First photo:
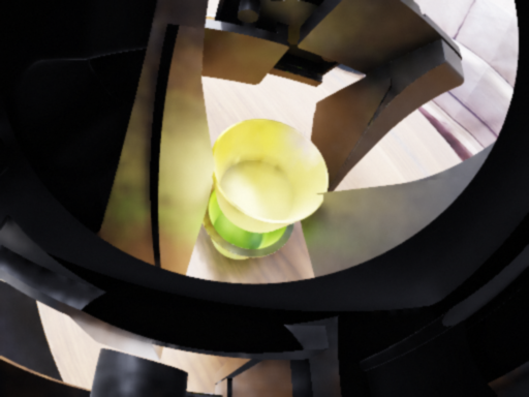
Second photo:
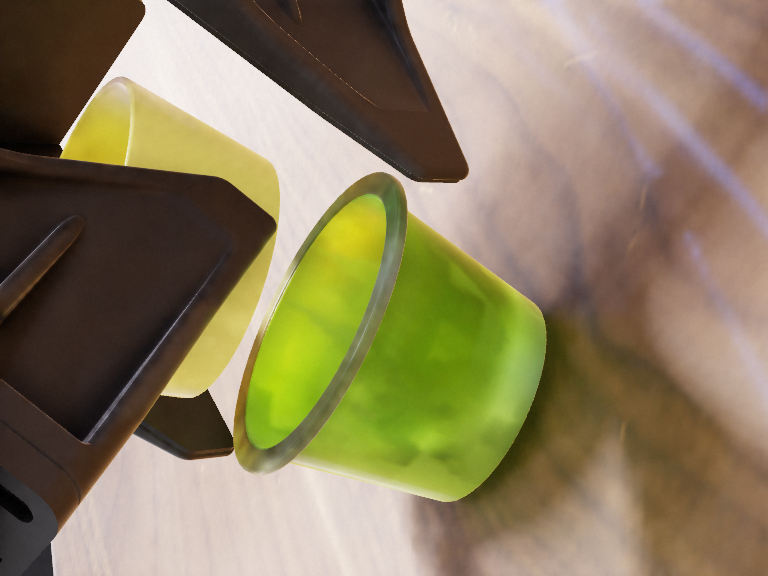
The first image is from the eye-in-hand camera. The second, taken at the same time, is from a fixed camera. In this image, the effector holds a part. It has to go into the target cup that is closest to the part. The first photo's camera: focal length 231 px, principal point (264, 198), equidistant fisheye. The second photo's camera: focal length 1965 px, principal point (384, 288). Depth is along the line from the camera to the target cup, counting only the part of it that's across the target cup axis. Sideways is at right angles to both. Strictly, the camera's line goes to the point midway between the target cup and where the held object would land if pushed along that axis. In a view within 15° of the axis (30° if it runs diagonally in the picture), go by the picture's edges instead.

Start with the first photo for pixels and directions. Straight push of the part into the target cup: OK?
Not yet. Tilt the part's tail end 7 degrees away from the camera, pivoting on its leading end. Then guide it straight in.
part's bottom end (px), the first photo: (257, 193)
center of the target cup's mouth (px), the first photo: (249, 209)
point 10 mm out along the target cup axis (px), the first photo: (254, 200)
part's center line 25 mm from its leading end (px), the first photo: (271, 167)
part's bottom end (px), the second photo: (224, 277)
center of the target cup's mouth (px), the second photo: (312, 319)
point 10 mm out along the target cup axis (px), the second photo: (261, 295)
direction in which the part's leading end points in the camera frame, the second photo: [0.87, 0.30, 0.38]
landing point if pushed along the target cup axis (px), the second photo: (311, 318)
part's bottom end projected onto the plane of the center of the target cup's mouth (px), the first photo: (249, 209)
